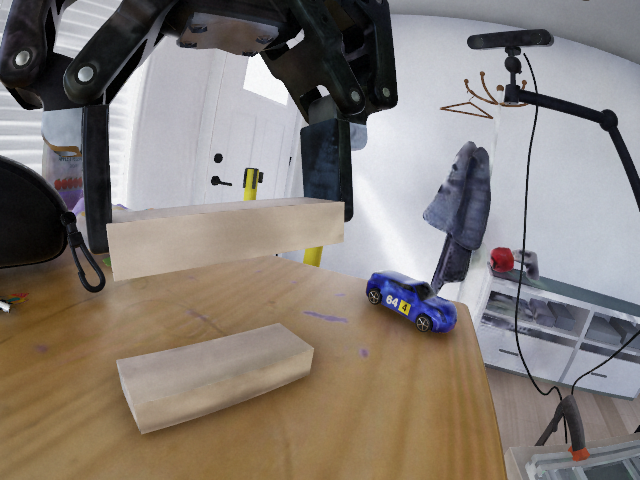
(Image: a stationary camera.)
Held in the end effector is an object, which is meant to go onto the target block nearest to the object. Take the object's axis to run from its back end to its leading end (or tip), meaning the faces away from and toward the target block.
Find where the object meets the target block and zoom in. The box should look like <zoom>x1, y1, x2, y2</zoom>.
<zoom>70, 50, 440, 420</zoom>
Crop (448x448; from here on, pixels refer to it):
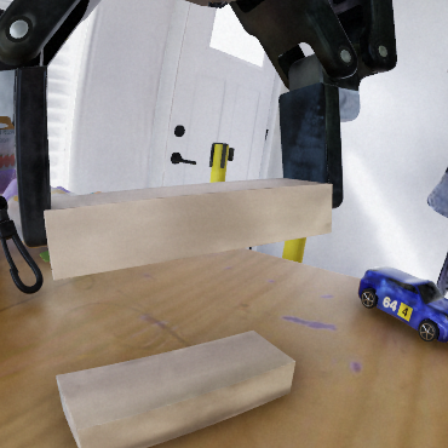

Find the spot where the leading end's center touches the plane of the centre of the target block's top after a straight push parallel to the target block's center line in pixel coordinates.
[187, 373]

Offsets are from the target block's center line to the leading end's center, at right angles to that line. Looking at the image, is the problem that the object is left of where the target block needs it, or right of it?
It's right of it.

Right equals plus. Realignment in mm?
-2 mm

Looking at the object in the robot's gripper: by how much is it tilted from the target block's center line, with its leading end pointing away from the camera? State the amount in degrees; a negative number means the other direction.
-3

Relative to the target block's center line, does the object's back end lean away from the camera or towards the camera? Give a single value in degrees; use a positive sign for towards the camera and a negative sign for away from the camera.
-3

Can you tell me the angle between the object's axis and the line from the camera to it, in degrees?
76 degrees

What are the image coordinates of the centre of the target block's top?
[181, 372]

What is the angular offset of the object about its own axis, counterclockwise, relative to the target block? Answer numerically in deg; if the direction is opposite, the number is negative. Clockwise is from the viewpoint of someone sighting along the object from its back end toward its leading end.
-7

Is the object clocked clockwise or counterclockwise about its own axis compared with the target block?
clockwise

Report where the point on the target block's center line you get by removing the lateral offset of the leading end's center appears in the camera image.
[187, 242]

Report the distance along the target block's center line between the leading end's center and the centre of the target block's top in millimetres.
42 mm

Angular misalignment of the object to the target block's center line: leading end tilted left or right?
right

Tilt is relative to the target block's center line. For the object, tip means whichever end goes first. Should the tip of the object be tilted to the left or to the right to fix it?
The tip should be tilted to the left.

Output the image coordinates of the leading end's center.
[194, 243]

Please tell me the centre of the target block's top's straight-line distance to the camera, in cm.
12.2 cm

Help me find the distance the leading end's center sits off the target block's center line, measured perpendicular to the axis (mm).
2 mm
